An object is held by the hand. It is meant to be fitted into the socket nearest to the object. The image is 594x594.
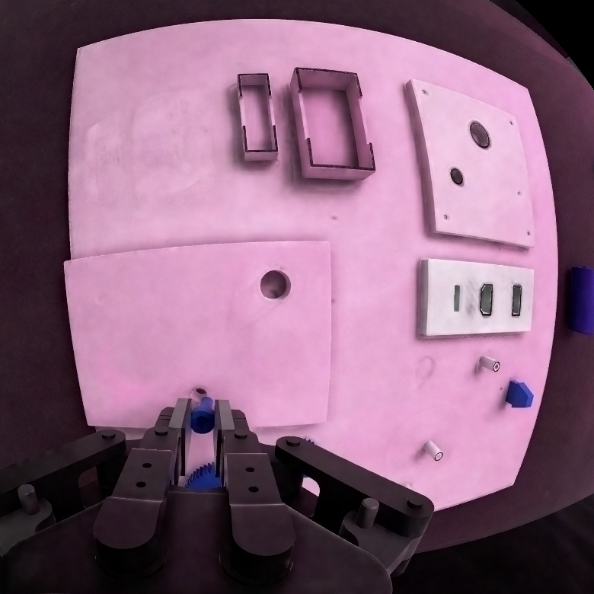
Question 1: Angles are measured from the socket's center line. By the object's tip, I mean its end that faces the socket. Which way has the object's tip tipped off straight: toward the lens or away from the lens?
Away from the lens, by 3°.
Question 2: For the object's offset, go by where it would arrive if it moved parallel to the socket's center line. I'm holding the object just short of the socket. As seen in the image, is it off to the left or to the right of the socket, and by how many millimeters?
To the right, 5.0 mm
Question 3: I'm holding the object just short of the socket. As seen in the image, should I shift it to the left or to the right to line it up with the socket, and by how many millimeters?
To the left, 5.0 mm
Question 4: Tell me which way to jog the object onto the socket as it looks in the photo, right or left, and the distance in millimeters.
Left, 5.0 millimeters
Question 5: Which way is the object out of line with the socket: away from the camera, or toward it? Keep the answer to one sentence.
It is out of line away from the camera.
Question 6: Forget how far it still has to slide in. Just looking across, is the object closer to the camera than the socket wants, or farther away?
farther away
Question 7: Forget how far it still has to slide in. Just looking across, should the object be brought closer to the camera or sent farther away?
closer
